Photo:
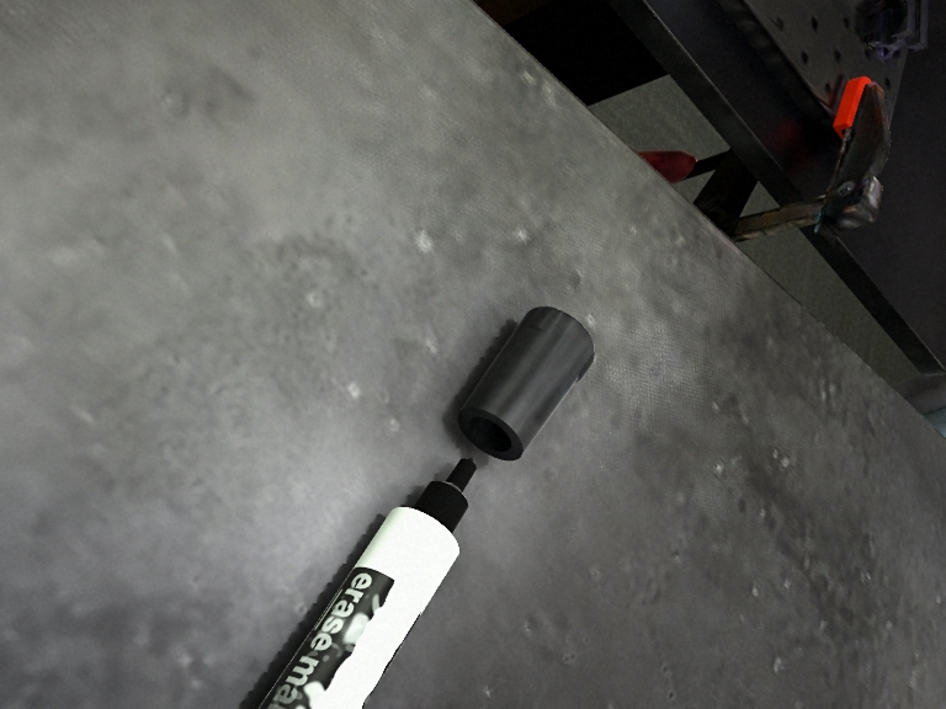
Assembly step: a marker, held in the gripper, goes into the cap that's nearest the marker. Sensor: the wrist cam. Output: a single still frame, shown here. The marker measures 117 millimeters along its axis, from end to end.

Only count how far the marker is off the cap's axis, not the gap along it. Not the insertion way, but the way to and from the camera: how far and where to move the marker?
4 mm closer to the camera

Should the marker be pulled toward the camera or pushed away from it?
pulled

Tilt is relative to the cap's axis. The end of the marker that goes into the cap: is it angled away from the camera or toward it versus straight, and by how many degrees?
Away from the camera, 4°

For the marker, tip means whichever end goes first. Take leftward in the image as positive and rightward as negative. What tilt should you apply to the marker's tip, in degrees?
-2°

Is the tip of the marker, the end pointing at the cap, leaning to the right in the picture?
No
